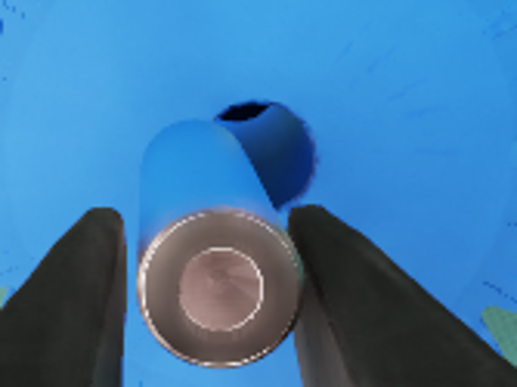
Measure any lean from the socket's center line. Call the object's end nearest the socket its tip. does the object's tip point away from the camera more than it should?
yes

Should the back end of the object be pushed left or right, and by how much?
Left, 2°

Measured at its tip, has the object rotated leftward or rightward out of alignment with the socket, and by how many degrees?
Leftward, 2°

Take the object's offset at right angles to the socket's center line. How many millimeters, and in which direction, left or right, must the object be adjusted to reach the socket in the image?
7.4 mm, right

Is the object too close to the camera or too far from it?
Too close

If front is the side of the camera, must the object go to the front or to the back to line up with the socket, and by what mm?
To the back, 2.6 mm.

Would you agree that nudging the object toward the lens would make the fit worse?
Yes
